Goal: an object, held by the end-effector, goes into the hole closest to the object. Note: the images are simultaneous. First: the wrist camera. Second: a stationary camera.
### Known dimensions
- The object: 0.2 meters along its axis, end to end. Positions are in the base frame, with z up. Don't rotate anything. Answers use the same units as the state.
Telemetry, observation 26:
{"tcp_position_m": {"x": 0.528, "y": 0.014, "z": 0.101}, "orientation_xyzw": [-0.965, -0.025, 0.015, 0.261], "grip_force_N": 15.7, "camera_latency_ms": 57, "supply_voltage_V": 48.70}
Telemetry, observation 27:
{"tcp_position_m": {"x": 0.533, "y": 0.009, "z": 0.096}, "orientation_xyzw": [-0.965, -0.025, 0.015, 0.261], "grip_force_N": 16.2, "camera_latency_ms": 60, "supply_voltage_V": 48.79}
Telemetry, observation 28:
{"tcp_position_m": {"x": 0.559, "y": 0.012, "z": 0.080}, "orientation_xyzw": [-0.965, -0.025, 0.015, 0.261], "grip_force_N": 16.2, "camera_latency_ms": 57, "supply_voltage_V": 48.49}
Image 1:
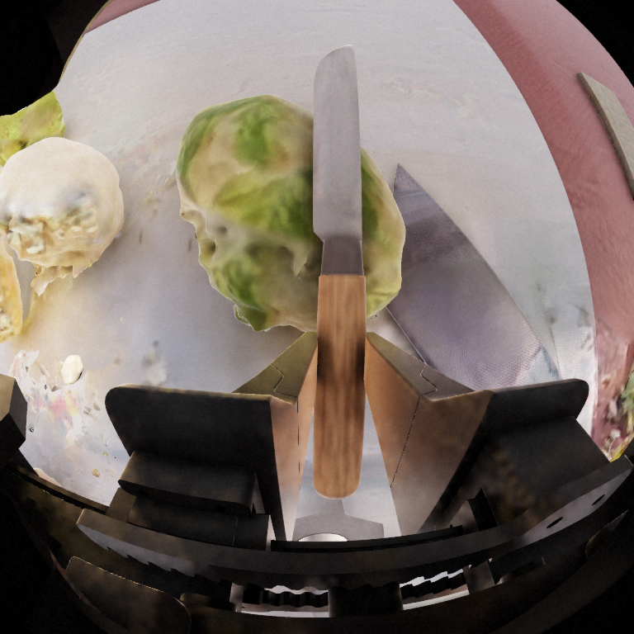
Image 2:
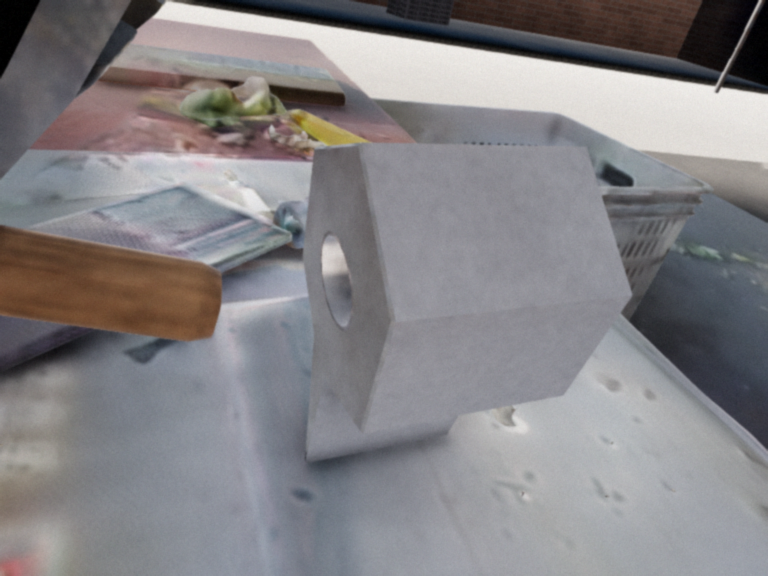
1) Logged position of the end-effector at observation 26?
{"x": 0.528, "y": 0.014, "z": 0.101}
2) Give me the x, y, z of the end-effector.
{"x": 0.559, "y": 0.012, "z": 0.080}
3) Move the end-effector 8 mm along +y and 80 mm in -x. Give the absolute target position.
{"x": 0.479, "y": 0.020, "z": 0.080}
